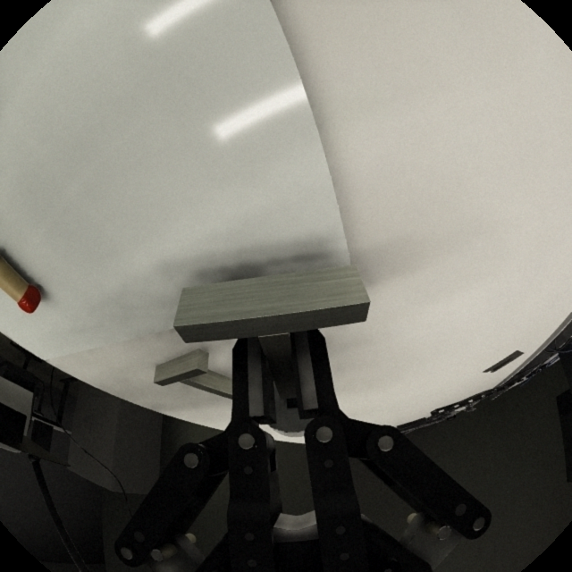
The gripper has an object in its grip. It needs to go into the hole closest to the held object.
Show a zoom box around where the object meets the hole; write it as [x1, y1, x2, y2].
[230, 300, 370, 440]
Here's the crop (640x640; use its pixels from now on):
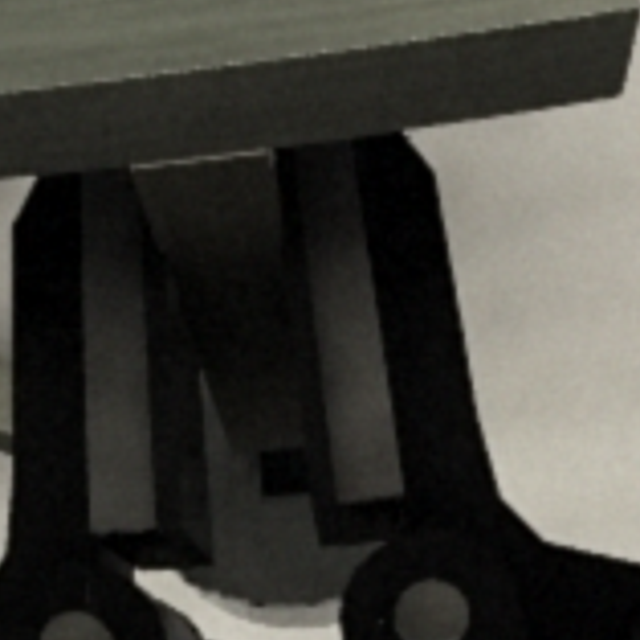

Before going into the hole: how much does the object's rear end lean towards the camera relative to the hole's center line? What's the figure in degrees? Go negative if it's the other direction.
-4

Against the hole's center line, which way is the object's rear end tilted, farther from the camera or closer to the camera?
farther

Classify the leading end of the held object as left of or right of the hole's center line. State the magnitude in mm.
0.4 mm left

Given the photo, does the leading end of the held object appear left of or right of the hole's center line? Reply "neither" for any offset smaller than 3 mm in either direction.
neither

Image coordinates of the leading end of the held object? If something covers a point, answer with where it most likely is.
(269,384)

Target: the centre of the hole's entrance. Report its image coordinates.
(286,430)

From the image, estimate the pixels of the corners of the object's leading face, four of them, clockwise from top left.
(222,325), (304,316), (319,446), (233,456)

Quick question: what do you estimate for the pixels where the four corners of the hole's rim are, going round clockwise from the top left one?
(241,371), (322,363), (334,490), (249,498)

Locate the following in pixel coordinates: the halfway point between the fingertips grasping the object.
(223,152)

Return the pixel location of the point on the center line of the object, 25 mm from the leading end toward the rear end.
(245,286)

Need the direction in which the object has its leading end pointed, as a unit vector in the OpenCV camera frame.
[0.10, 0.70, 0.71]

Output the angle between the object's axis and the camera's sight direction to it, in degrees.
23

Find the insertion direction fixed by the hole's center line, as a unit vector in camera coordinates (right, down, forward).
[0.10, 0.64, 0.76]

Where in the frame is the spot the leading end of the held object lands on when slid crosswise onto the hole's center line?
(271,379)

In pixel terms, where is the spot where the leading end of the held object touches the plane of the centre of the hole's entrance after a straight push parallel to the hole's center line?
(285,435)

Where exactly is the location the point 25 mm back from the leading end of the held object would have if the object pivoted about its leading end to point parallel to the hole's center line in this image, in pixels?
(245,305)
